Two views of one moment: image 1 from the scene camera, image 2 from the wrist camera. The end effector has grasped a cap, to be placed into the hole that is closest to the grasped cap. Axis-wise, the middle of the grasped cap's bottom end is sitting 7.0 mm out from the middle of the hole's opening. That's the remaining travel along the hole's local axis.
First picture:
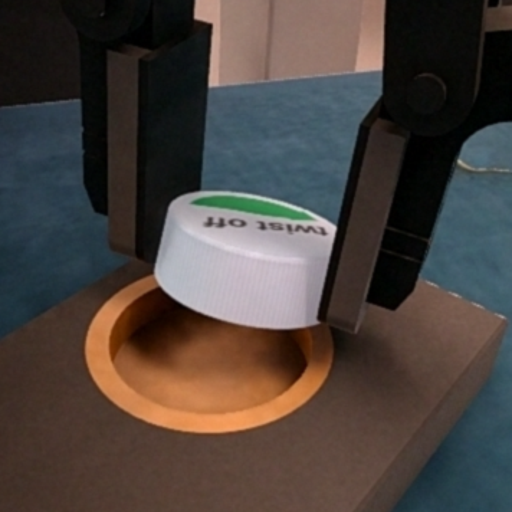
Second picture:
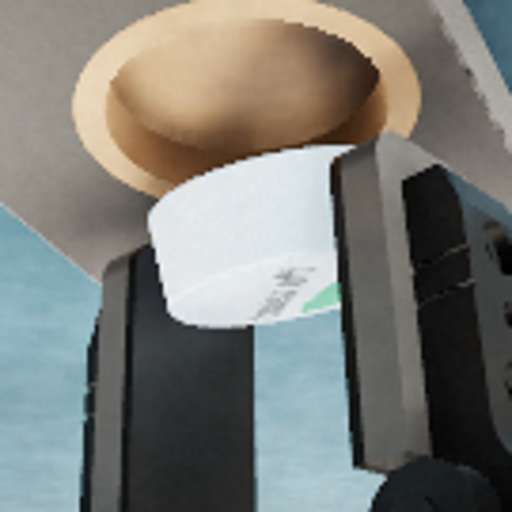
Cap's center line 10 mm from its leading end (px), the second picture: [293, 273]
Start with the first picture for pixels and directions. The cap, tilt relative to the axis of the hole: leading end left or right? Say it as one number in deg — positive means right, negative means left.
-9
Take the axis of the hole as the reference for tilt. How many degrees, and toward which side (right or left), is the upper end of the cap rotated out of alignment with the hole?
9° to the right
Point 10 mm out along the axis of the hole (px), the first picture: [213, 295]
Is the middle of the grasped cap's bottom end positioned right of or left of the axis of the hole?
Right
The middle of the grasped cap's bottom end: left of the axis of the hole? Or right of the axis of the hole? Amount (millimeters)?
Right, 5.8 mm
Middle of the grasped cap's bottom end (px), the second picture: [277, 198]
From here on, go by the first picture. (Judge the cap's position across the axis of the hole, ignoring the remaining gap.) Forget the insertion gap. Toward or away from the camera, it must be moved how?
Toward the camera
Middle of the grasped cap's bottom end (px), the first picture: [247, 285]
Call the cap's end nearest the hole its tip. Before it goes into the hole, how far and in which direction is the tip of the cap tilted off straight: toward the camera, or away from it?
15° toward the camera
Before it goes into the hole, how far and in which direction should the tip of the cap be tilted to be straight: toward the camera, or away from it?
15° away from the camera
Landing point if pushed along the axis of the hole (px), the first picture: [245, 314]
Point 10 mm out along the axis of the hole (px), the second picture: [249, 182]
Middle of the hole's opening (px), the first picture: [212, 338]
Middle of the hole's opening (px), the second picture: [247, 116]
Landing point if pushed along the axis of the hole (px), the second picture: [275, 153]
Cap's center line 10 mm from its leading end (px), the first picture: [258, 234]
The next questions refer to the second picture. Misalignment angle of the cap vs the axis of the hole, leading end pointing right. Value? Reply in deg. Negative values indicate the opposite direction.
-9
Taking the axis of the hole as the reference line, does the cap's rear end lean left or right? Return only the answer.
Right
